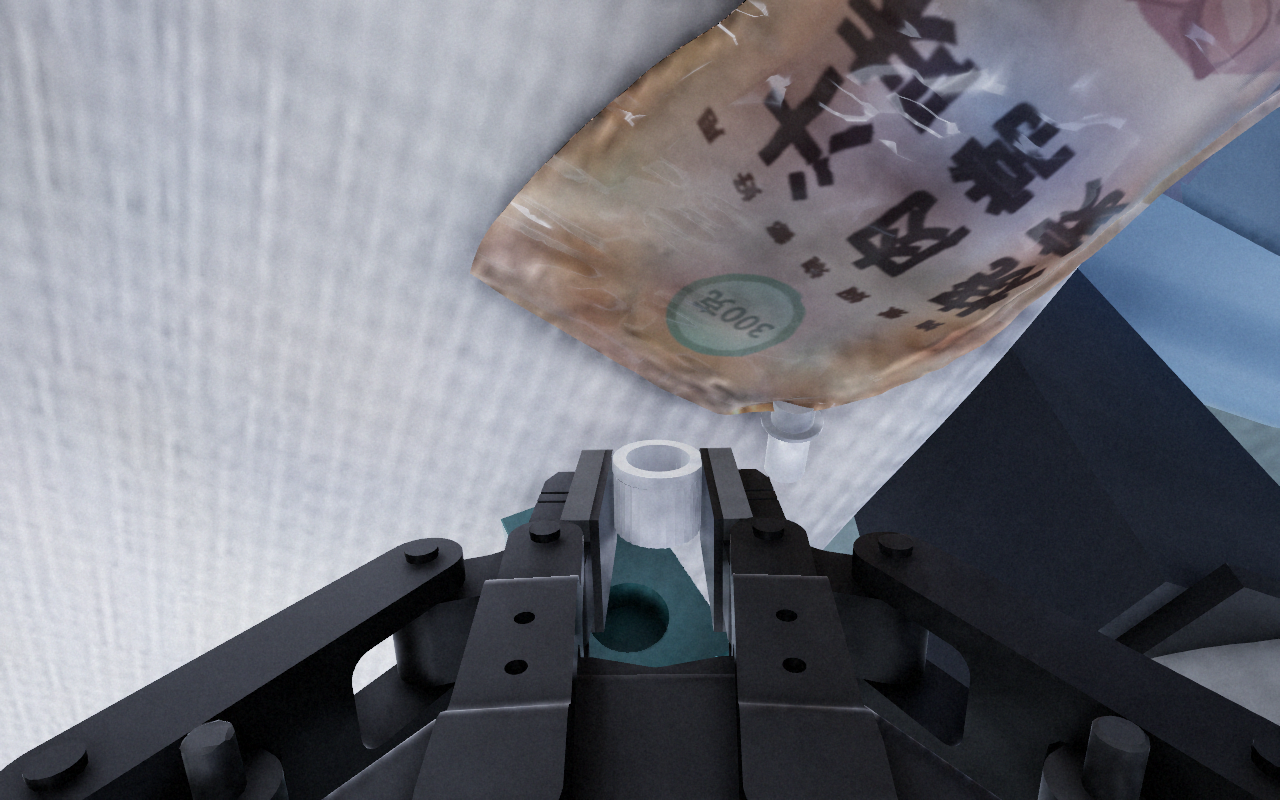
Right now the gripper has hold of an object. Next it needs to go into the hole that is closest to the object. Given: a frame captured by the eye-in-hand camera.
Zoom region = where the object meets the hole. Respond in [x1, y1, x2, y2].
[460, 350, 820, 710]
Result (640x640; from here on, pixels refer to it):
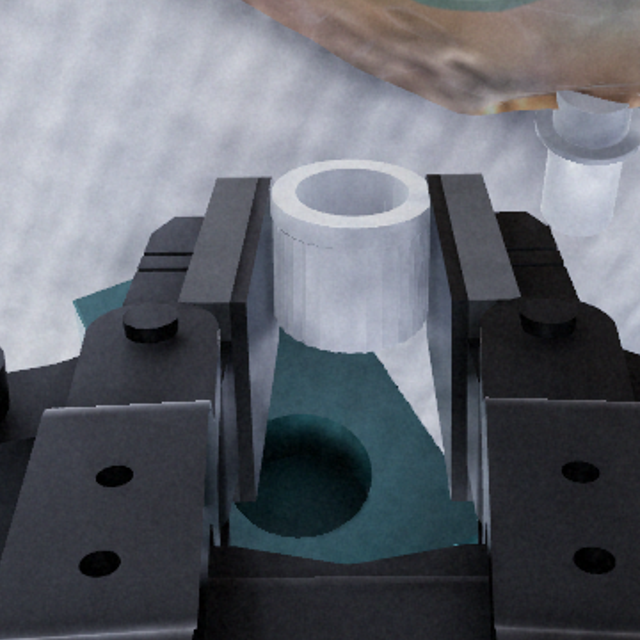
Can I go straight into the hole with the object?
No. Swing the object's tail end 18° closer to the camera, pivoting on its leading end. Shift the object 7.0 mm left and 0.5 mm farther from the camera. Then push it straight in.
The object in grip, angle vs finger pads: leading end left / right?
left
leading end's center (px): [350, 314]
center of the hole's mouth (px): [300, 473]
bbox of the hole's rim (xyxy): [228, 414, 371, 537]
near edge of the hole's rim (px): [300, 538]
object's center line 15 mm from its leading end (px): [352, 203]
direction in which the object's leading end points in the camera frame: [0.00, 0.94, 0.35]
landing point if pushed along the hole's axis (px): [350, 475]
